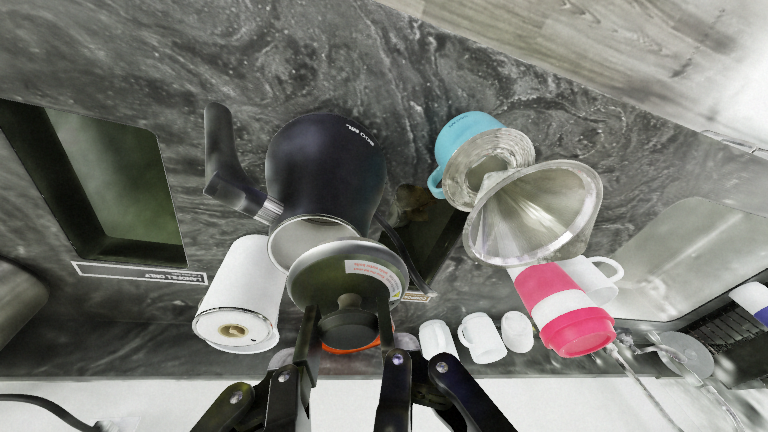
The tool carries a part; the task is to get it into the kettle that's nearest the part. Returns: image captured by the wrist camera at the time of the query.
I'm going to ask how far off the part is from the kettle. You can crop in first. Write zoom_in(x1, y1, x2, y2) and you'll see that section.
zoom_in(180, 130, 460, 410)
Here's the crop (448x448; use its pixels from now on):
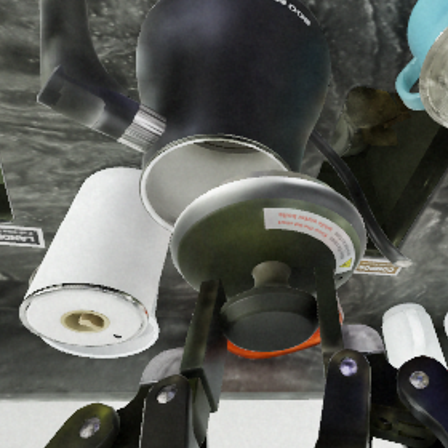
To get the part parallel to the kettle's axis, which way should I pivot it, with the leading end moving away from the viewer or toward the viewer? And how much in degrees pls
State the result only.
Away, 0.3 deg
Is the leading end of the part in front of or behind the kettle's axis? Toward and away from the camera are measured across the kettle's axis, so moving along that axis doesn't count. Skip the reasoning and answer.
In front
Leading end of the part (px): [271, 226]
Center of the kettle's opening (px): [220, 197]
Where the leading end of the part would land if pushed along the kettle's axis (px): [271, 174]
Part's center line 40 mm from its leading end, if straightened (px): [271, 311]
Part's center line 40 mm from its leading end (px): [271, 311]
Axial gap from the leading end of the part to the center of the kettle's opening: 34.0 mm
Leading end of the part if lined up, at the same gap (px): [213, 250]
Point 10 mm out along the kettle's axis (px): [218, 211]
